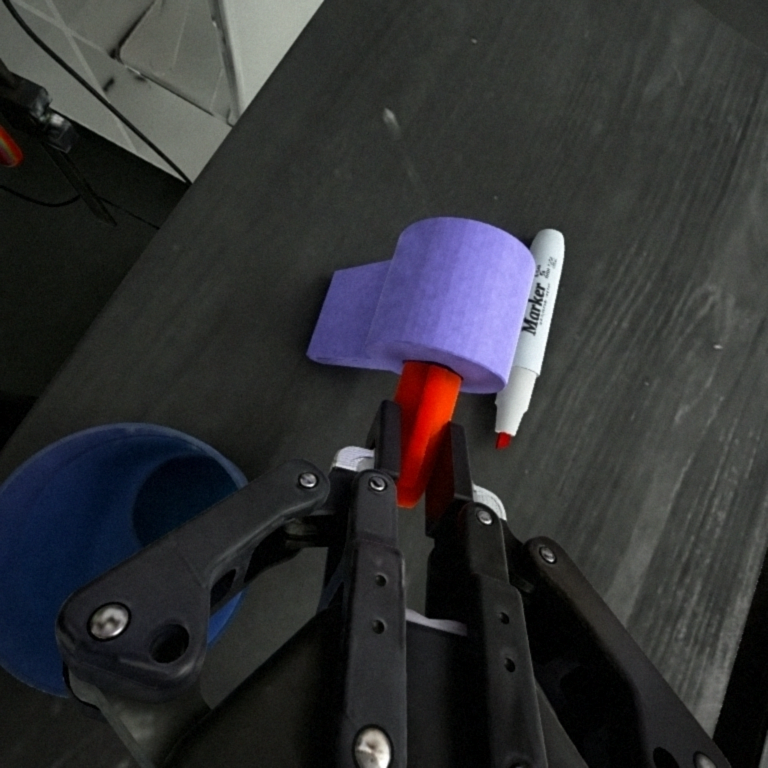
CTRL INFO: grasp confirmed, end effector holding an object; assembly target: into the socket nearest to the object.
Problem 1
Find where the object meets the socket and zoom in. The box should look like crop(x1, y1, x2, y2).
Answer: crop(310, 330, 500, 520)
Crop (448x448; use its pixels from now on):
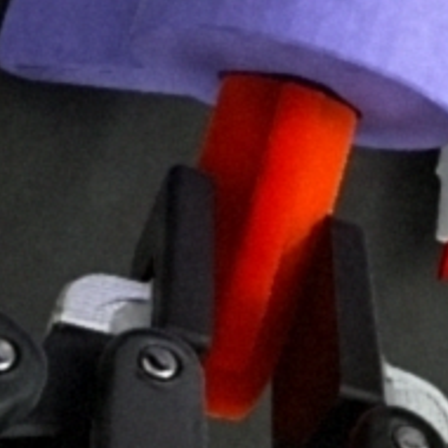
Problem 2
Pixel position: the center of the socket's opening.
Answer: (290, 94)
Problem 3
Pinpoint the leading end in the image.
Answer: (291, 96)
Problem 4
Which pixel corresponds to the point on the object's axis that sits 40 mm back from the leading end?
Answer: (222, 336)
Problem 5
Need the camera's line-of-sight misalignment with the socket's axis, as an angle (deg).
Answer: 76 degrees
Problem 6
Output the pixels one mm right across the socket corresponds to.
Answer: 6.1
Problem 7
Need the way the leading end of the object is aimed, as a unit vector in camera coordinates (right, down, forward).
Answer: [0.29, -0.93, 0.22]
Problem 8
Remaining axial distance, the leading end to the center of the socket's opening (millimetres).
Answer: 1 mm
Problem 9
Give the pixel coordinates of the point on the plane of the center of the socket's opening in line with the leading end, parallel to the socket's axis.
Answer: (292, 92)
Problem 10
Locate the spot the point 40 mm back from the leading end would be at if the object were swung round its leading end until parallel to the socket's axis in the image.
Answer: (222, 336)
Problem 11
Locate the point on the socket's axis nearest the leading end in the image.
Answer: (289, 98)
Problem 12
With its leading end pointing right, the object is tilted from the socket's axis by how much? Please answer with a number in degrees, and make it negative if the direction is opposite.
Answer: 0
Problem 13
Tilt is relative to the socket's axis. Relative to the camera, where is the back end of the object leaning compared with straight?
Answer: Toward the camera
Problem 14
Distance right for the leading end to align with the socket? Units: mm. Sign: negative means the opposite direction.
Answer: 0
